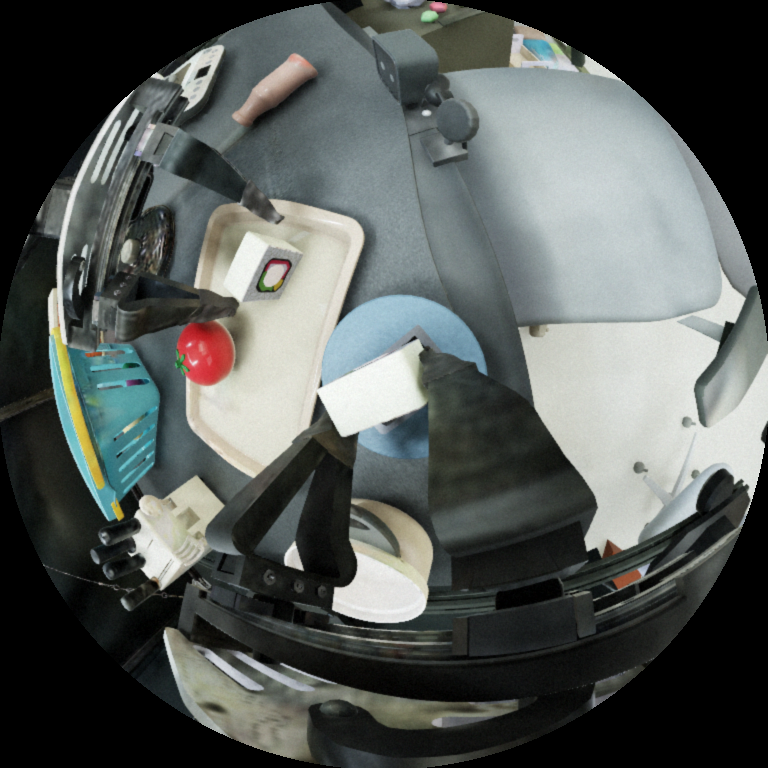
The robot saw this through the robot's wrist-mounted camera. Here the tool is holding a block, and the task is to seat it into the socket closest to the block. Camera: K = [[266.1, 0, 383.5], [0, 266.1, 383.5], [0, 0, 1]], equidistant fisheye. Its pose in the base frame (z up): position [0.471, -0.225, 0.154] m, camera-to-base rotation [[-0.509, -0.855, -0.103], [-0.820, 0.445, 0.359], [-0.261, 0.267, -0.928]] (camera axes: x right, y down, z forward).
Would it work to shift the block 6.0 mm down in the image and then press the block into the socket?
No. Tilt the block's tail end 3 degrees right, pivoting on its leading end. Twist it 15 degrees counterclockwise, as seen from its tail end. Then make that move, and push it straight in.
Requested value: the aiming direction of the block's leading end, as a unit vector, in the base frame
[-0.02, -0.04, -1.00]
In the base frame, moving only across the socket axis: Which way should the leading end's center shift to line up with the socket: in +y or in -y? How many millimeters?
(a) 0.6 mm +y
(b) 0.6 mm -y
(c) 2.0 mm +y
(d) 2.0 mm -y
c
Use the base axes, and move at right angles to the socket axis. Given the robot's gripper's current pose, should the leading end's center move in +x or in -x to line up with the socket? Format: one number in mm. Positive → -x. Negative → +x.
5.8
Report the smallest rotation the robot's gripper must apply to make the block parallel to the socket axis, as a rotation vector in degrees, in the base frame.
[2, -1, 0]
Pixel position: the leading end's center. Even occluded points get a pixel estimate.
(393, 374)
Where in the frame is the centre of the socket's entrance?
(399, 383)
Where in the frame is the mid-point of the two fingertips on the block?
(388, 382)
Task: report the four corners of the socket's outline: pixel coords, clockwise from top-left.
(351, 388), (414, 334), (451, 378), (385, 427)
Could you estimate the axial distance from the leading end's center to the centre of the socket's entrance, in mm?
6.4
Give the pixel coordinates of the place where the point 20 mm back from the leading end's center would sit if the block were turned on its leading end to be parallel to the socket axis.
(382, 386)
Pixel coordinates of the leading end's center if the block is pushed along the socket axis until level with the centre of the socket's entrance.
(396, 371)
